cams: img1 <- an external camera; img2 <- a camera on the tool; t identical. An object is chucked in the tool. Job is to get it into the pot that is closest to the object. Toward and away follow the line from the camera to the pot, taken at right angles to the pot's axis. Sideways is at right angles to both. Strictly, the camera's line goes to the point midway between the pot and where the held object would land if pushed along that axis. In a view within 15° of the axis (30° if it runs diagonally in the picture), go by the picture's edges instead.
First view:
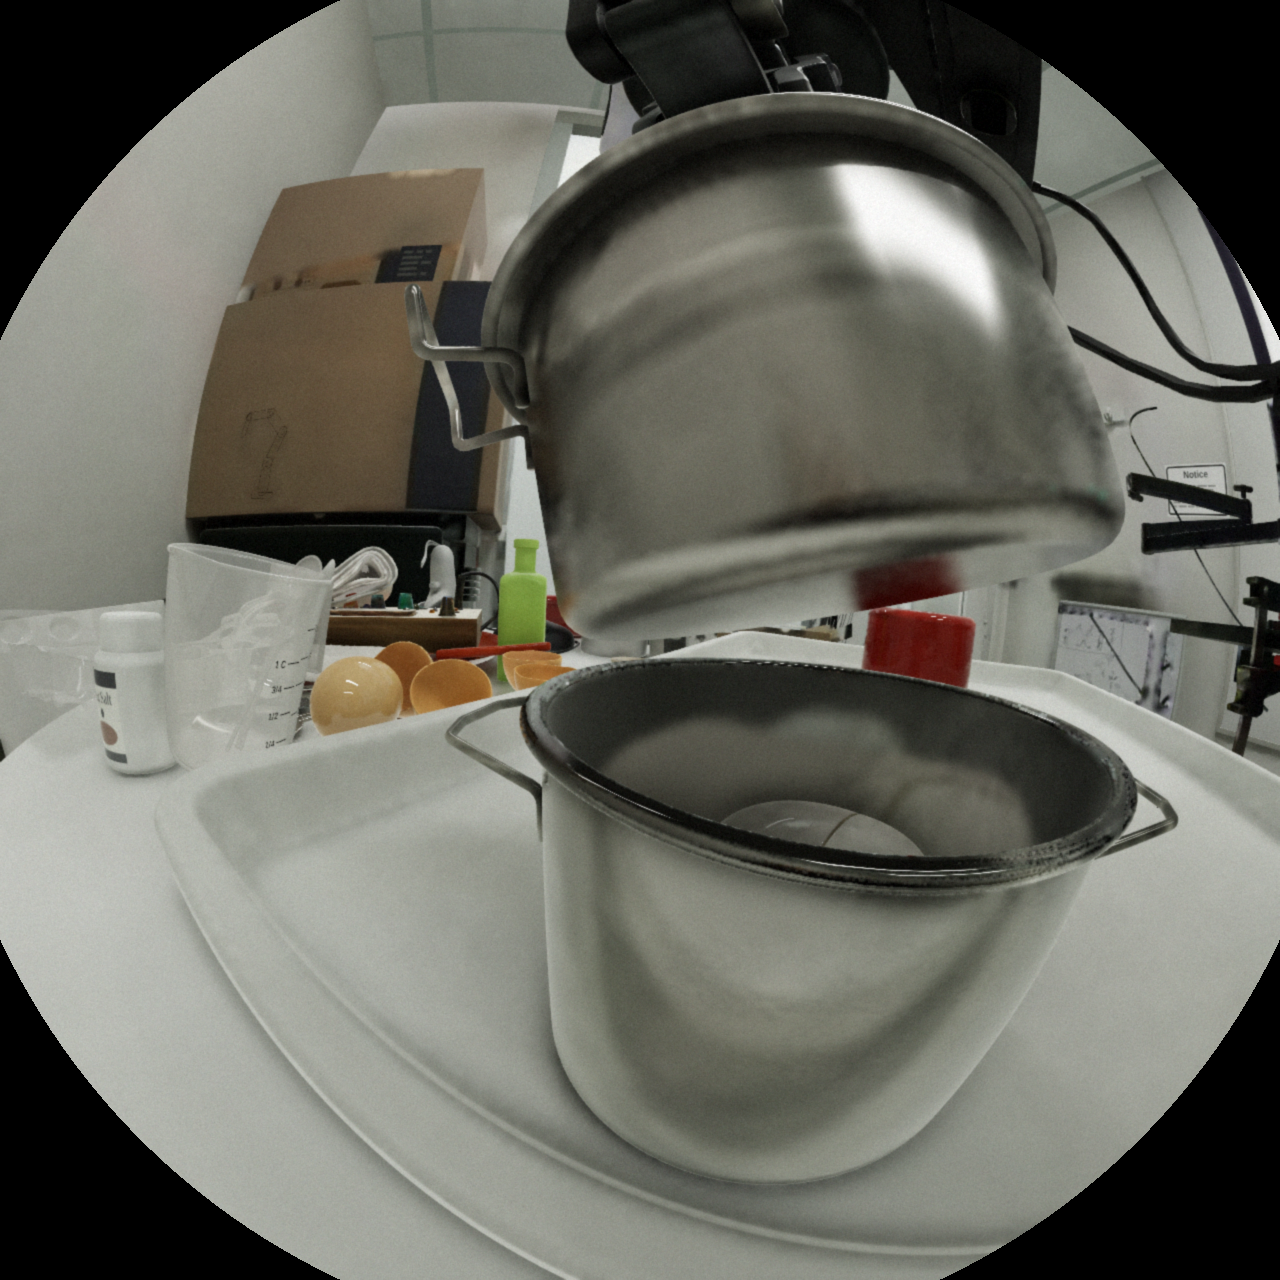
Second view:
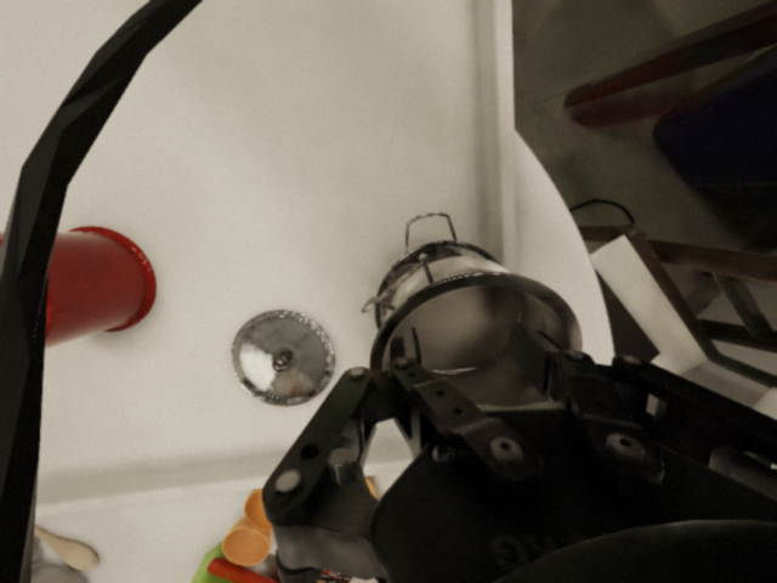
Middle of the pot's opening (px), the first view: (837, 708)
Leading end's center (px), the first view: (851, 602)
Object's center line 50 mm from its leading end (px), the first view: (779, 328)
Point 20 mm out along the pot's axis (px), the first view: (851, 582)
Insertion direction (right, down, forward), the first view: [-0.07, 0.99, 0.12]
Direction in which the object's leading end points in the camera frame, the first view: [0.15, 0.99, -0.06]
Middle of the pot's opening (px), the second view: (446, 312)
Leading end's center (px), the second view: (455, 319)
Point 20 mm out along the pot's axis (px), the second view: (453, 321)
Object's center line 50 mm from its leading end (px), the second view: (476, 377)
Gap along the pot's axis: 17.0 mm
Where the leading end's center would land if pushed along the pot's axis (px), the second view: (448, 312)
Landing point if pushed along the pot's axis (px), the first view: (838, 711)
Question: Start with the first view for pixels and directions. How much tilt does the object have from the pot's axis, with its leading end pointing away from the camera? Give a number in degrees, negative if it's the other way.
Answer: -4
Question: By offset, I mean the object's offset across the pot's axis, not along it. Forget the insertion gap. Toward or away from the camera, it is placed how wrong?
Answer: Too much toward the camera
